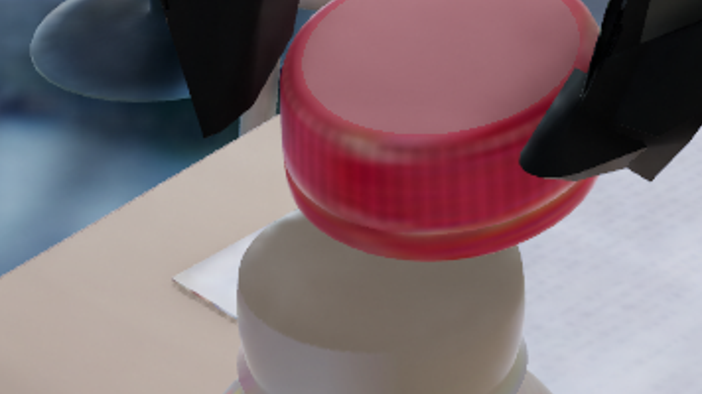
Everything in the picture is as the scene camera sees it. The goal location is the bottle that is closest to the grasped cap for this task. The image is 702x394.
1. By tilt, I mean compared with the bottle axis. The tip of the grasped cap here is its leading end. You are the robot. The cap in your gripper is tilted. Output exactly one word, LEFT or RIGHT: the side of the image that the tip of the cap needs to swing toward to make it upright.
LEFT

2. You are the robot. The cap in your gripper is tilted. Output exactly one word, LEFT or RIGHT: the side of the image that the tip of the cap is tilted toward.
RIGHT

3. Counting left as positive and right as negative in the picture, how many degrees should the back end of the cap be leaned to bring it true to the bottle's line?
-2°

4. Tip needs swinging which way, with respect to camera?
Toward the camera.

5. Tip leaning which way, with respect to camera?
Away from the camera.

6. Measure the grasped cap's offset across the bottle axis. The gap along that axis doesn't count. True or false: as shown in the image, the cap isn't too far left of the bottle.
True

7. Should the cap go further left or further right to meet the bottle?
left

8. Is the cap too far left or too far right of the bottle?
right

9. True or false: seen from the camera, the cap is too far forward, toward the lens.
False

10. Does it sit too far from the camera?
Yes.
